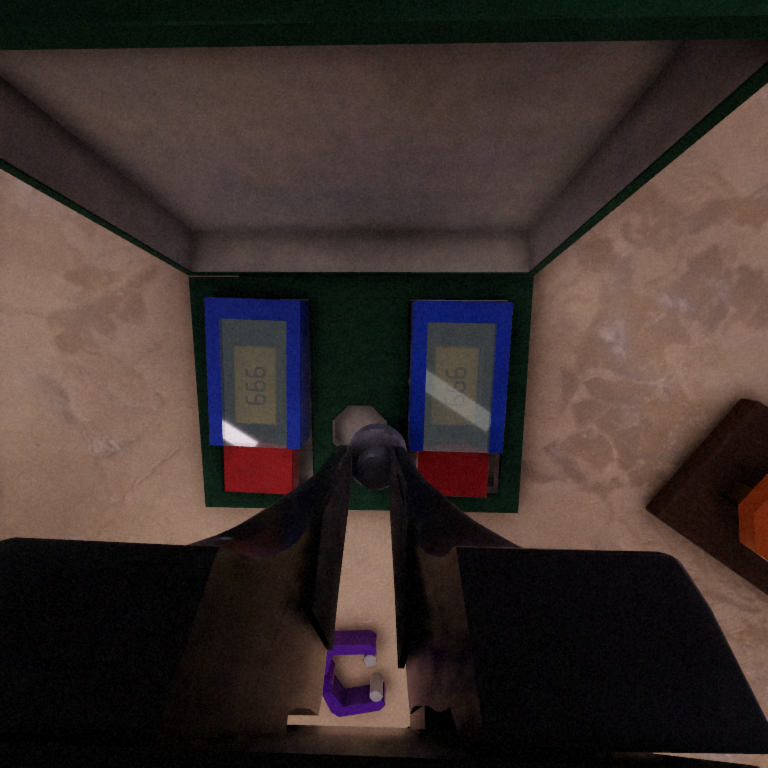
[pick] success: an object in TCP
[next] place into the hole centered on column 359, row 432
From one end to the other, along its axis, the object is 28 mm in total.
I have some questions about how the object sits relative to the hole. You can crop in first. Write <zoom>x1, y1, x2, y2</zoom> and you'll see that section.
<zoom>310, 330, 500, 520</zoom>
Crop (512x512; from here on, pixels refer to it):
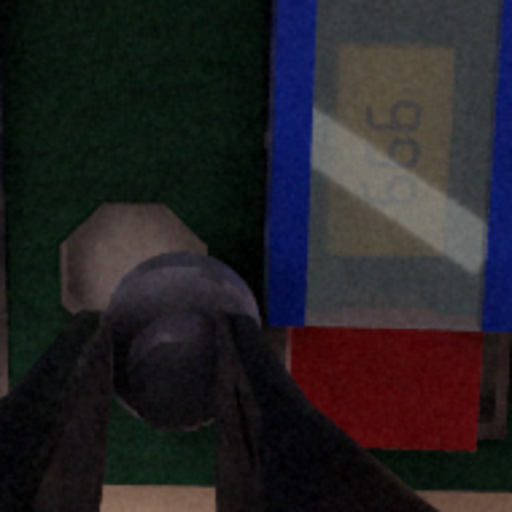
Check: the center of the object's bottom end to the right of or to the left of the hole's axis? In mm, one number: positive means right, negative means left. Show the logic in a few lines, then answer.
Leading end at (182,326), hole at (133,276)
Gap along the axis ≈ 29.0 mm
Pushed straight in, it lands at (189,277)
Its miss has a component of 54.4 px right
Scale that way ≈ 5.09 px/mm
Offset = 54.4 / 5.09 = 10.7 mm
=> 10.7
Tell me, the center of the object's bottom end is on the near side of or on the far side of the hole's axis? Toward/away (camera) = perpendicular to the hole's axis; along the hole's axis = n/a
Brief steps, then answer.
Leading end at (182,326), hole at (133,276)
Gap along the axis ≈ 29.0 mm
Pushed straight in, it lands at (189,277)
Its miss has a component of 12.5 px to the near side
Scale that way ≈ 4.92 px/mm
Offset = 12.5 / 4.92 = 2.5 mm
=> near side
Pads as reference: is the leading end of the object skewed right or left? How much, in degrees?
0°
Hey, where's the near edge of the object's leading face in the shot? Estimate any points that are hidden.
(200,252)
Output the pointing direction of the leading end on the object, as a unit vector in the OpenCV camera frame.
[0.01, -0.10, 0.99]
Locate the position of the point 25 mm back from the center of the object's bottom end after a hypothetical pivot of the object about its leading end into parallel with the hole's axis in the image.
(174,385)
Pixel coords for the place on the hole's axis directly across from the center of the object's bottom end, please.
(116,326)
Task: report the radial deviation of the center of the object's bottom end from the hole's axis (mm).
11.0 mm
